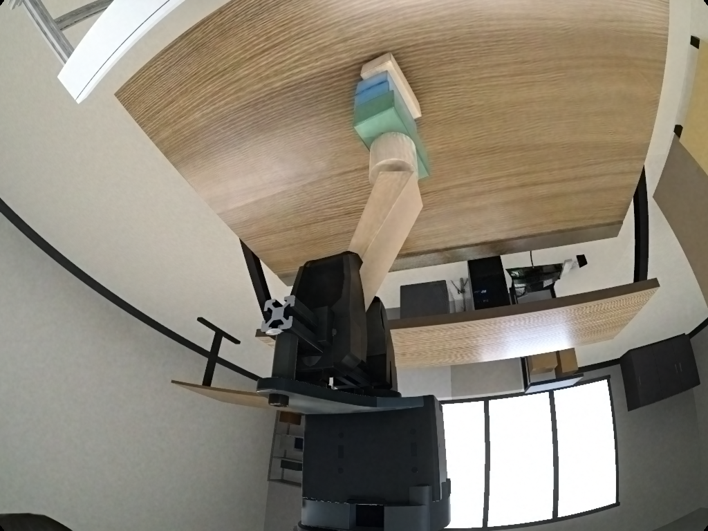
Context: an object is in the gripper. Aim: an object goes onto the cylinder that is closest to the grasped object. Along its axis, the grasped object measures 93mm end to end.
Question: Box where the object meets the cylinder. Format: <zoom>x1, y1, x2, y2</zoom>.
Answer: <zoom>330, 160, 500, 330</zoom>
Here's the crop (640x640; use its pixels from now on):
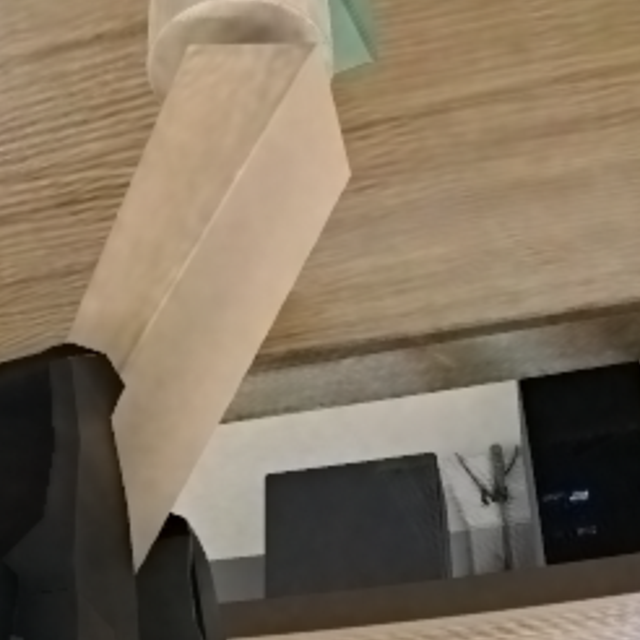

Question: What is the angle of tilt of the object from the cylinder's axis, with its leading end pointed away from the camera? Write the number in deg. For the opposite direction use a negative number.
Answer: -5

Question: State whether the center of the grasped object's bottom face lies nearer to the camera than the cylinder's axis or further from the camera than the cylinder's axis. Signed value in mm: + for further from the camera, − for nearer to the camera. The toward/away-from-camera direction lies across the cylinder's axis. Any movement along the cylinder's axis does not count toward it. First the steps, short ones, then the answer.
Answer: Leading end at (279,106), cylinder at (240,72)
Gap along the axis ≈ 7.3 mm
Pushed straight on, it lands at (277,76)
Its miss has a component of 5.4 px further from the camera
Scale that way ≈ 4.88 px/mm
Offset = 5.4 / 4.88 = 1.1 mm
Answer: 1.1

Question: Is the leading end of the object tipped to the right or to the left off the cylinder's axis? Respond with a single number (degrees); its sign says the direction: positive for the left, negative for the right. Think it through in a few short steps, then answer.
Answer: Leading end at (279,106)
50 mm back along its center line: (160,371)
If it were straight, that would be at (290,370)
The difference has a component of 132.2 px to the left
At about 7.84 px/mm, that's 132.2 / 7.84 = 16.9 mm
Its back end leans asin(16.9 / 50) = 20° that way, so its leading end points to the right
Answer: -20
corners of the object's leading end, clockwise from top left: (200,36), (319,41), (352,174), (244,164)
